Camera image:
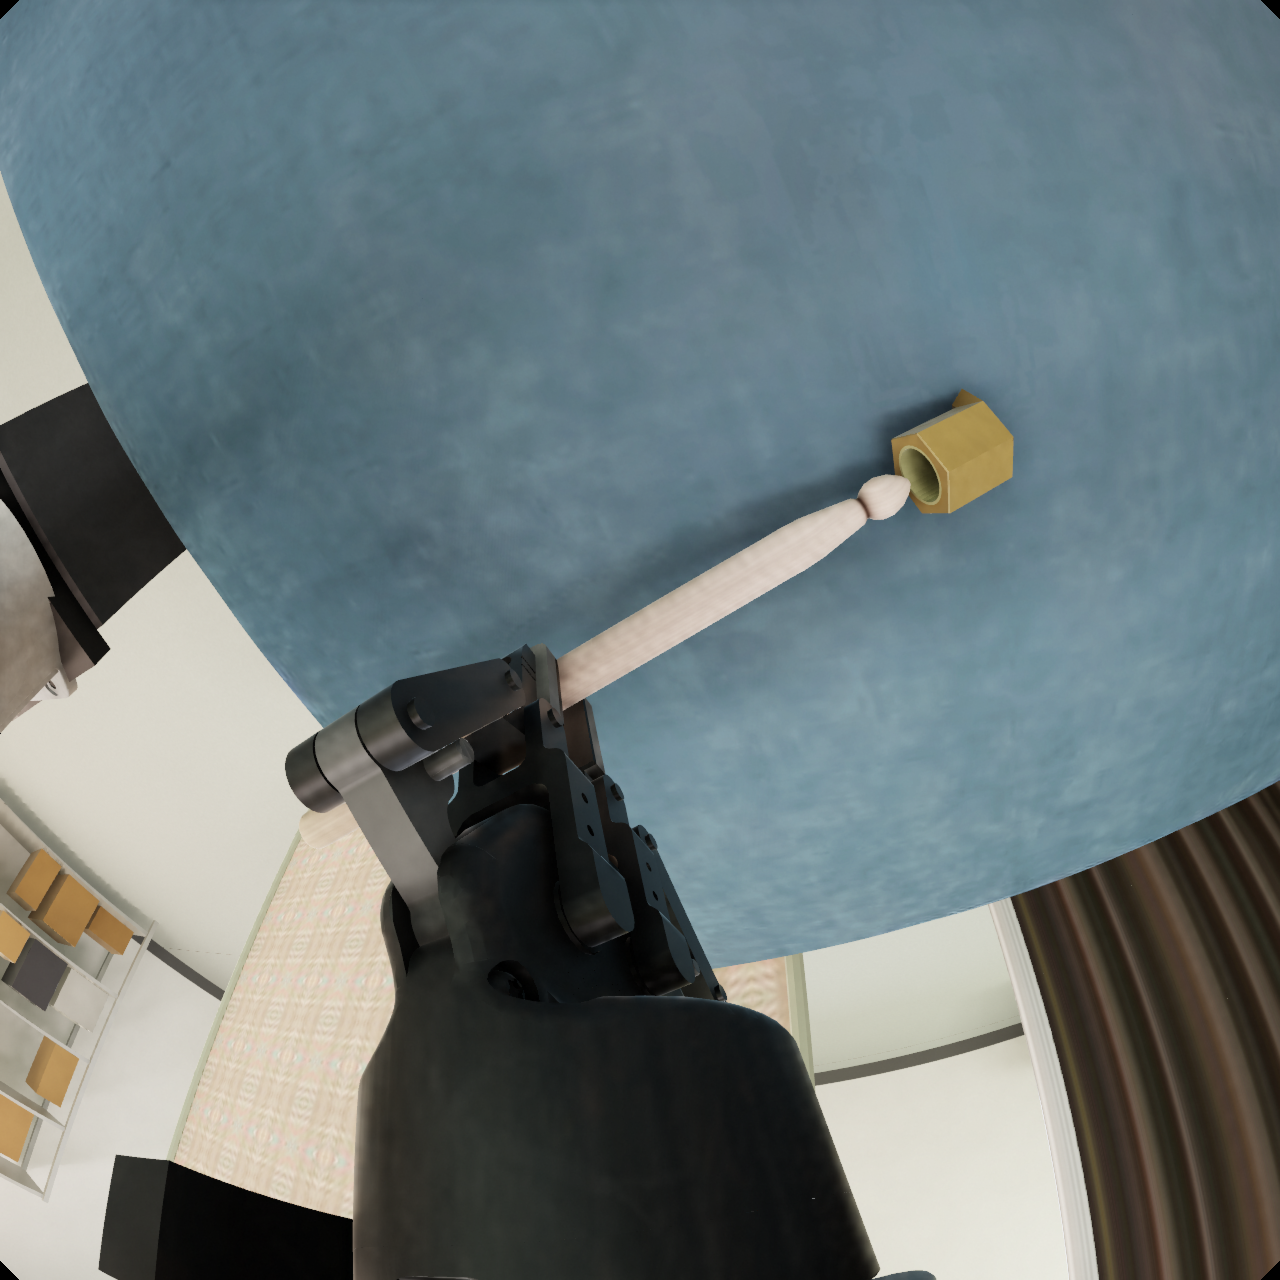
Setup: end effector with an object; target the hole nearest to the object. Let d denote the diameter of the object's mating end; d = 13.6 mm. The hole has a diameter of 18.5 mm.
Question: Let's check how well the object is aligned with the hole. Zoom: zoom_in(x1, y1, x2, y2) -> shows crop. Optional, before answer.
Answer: zoom_in(760, 390, 970, 600)
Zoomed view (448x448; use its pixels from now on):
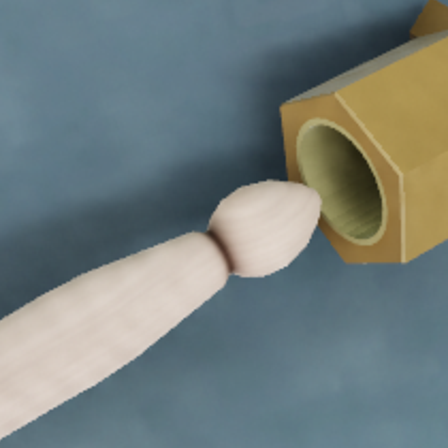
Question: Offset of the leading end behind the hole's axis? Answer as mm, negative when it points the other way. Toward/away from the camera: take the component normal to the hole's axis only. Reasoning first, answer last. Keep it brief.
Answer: Leading end at (317, 195), hole at (340, 182)
Gap along the axis ≈ 0.3 mm
Pushed straight in, it lands at (319, 194)
Its miss has a component of 24.7 px away from the viewer
Scale that way ≈ 3.36 px/mm
Offset = 24.7 / 3.36 = 7.4 mm
Answer: 7.4
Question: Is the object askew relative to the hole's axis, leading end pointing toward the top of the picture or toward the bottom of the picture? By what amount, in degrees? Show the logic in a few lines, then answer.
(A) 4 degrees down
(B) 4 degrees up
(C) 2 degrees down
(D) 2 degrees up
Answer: Leading end at (317, 195)
50 mm back along its center line: (49, 354)
If it were straight, that would be at (50, 338)
The difference has a component of 13.9 px toward the bottom of the picture
At about 7.0 px/mm, that's 13.9 / 7.0 = 2.0 mm
Its back end leans asin(2.0 / 50) = 2° that way, so its leading end points toward the top of the picture
Answer: D
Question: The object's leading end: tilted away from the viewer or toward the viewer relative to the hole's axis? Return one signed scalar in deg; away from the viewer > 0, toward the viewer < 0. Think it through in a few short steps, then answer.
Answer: If it were straight, the object would be seen about 59° from end-on
It's seen about 65° from end-on
Its back end leans 65 - 59 = 6° away from the viewer, so its leading end points toward the viewer
Answer: -6
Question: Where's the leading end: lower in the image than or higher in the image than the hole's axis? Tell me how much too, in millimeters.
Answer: 0.1 mm lower
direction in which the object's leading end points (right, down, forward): [0.86, -0.51, -0.07]
